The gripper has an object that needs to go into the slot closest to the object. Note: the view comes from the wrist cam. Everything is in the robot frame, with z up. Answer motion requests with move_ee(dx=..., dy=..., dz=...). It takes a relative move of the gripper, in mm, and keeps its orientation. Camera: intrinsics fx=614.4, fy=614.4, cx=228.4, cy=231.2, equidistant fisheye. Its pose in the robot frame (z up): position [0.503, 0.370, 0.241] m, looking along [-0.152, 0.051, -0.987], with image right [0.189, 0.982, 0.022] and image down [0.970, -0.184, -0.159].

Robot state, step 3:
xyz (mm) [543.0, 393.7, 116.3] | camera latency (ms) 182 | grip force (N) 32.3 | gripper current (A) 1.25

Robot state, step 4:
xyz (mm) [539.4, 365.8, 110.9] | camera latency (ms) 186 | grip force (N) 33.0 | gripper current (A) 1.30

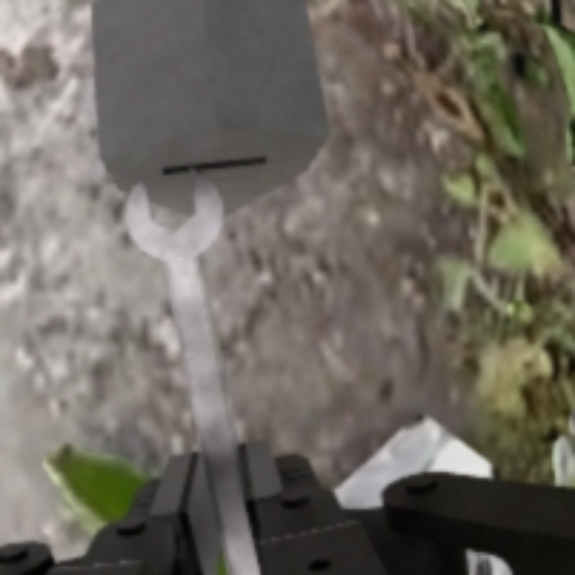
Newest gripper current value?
1.30 A
